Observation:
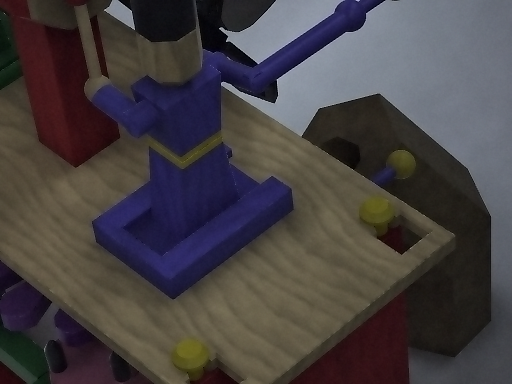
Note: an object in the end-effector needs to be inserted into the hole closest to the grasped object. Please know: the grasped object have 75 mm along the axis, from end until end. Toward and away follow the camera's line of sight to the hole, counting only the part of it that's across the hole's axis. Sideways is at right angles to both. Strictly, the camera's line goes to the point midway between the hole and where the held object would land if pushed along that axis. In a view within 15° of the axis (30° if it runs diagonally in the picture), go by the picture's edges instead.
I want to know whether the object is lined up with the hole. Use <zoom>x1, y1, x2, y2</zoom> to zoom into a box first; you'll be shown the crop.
<zoom>140, 0, 380, 240</zoom>
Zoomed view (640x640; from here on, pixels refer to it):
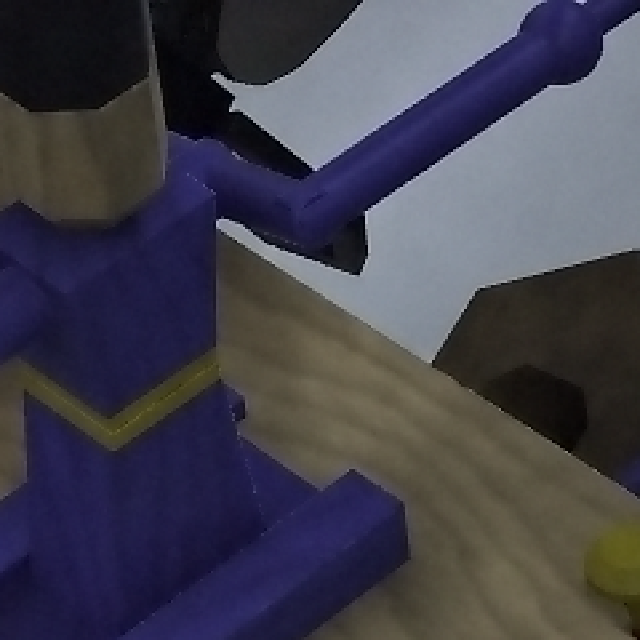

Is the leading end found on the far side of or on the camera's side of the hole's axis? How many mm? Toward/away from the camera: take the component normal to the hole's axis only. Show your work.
Leading end at [362, 265], hole at [529, 415]
Gap along the axis ≈ 26.4 mm
Pushed straight in, it lands at [509, 382]
Its miss has a component of 36.7 px away from the camera
Scale that way ≈ 6.03 px/mm
Offset = 36.7 / 6.03 = 6.1 mm
Final answer: Far side, 6.1 mm

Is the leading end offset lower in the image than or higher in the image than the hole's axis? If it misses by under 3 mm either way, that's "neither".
neither

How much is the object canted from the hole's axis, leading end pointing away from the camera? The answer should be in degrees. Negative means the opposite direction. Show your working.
If it were straight, the object would be seen about 51° from end-on
It's seen about 60° from end-on
Its back end leans 60 - 51 = 9° away from the camera, so its leading end points towards the camera
Final answer: -9

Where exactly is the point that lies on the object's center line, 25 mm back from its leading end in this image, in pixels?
[198, 134]

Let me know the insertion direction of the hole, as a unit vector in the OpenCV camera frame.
[0.62, 0.45, 0.64]

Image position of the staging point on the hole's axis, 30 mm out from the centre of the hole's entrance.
[361, 281]

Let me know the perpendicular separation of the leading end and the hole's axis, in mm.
6.3 mm
